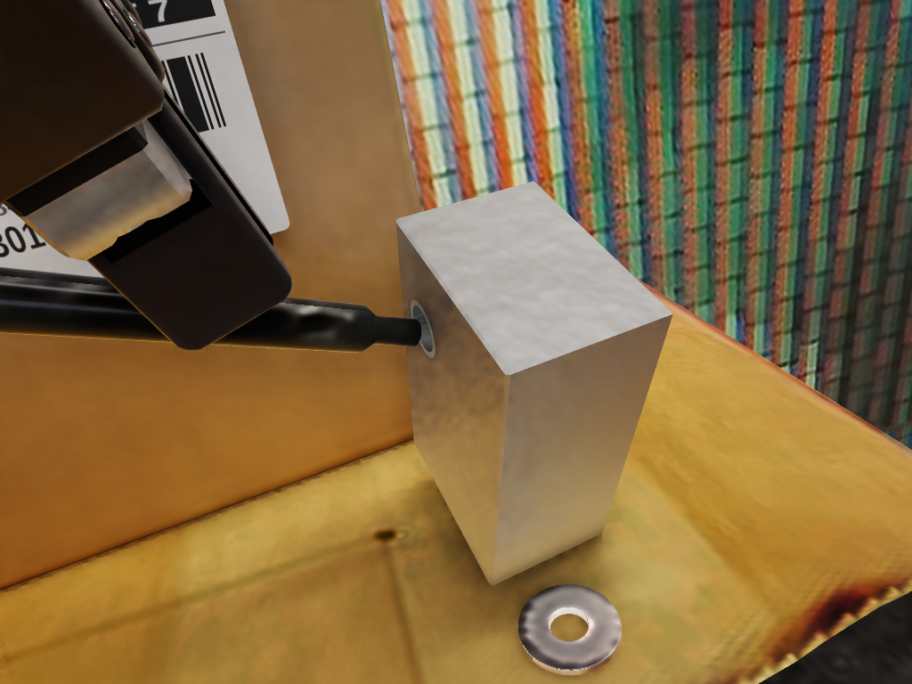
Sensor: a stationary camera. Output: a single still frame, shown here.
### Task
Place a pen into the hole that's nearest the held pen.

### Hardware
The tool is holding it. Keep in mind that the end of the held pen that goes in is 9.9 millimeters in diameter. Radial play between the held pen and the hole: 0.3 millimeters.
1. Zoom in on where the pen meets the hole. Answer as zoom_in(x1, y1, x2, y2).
zoom_in(230, 270, 440, 480)
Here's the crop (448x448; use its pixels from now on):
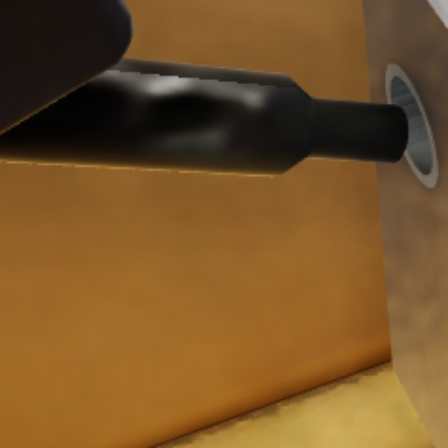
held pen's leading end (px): (393, 134)
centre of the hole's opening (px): (410, 126)
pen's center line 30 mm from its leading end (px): (105, 111)
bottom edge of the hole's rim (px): (427, 175)
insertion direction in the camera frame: [0.90, -0.31, 0.30]
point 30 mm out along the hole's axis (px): (122, 222)
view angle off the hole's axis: 75°
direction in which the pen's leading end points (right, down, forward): [0.82, 0.06, 0.58]
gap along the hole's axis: 2 mm
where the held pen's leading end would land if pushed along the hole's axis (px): (411, 128)
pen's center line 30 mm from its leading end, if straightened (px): (102, 231)
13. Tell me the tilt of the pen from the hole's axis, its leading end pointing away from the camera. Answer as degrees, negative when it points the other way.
+19
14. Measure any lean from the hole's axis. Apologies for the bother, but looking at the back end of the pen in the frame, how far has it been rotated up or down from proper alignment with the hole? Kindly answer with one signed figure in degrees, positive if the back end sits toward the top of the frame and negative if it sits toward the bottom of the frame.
+20°
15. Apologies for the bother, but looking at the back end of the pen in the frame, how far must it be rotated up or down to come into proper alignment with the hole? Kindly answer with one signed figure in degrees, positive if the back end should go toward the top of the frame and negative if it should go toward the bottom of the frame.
-20°
